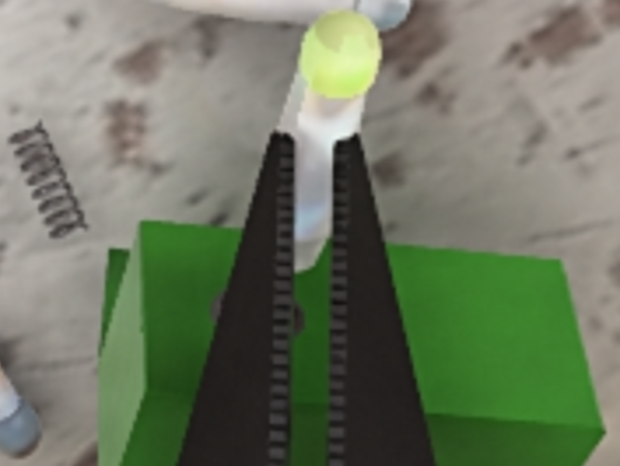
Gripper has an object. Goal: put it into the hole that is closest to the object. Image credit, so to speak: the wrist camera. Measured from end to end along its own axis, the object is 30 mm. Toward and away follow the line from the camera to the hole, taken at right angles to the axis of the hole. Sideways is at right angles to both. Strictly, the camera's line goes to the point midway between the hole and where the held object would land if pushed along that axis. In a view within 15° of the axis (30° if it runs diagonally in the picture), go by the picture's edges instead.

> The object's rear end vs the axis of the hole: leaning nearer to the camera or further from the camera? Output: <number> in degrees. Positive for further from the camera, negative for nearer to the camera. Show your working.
Leading end at (283,265)
30 mm back along its center line: (345,22)
If it were straight, that would be at (379,23)
The difference has a component of 10.3 px nearer to the camera
At about 9.19 px/mm, that's 10.3 / 9.19 = 1.1 mm
Its rear end leans asin(1.1 / 30) = 2° that way, so its leading end points further from the camera
Answer: -2
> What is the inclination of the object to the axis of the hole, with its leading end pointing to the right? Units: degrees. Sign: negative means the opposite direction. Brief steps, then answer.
Leading end at (283,265)
30 mm back along its center line: (345,22)
If it were straight, that would be at (379,23)
The difference has a component of 31.8 px to the left
At about 13.81 px/mm, that's 31.8 / 13.81 = 2.3 mm
Its rear end leans asin(2.3 / 30) = 4° that way, so its leading end points to the right
Answer: 4
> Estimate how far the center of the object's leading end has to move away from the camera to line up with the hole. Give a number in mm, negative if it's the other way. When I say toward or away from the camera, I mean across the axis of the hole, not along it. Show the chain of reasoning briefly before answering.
Leading end at (283,265), hole at (257,314)
Gap along the axis ≈ 3.7 mm
Pushed straight in, it lands at (273,291)
Its miss has a component of 27.5 px further from the camera
Scale that way ≈ 9.27 px/mm
Offset = 27.5 / 9.27 = 3.0 mm
Answer: -3.0
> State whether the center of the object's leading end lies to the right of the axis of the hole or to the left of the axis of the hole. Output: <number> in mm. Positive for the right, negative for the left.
0.5
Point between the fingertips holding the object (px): (316,100)
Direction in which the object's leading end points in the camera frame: [-0.09, 0.72, 0.69]
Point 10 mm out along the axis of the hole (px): (285,244)
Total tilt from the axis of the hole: 5°
